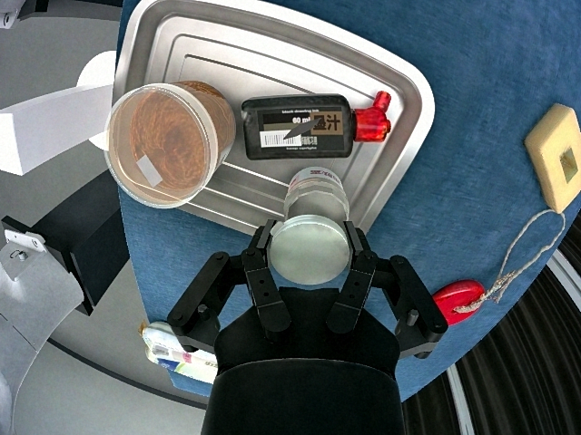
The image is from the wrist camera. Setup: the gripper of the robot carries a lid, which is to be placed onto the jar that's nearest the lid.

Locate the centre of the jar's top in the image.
x=316, y=219
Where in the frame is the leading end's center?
x=309, y=247
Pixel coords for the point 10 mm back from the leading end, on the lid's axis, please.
x=309, y=256
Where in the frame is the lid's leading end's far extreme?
x=310, y=275
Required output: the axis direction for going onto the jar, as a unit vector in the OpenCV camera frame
[0.06, -0.52, 0.85]
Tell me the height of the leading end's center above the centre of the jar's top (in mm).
17.9
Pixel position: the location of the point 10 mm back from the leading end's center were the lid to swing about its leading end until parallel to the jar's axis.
x=309, y=256
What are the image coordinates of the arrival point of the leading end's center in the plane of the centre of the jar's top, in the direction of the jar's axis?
x=309, y=232
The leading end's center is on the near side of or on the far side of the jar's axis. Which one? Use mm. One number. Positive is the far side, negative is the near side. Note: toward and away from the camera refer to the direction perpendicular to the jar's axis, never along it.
11.4
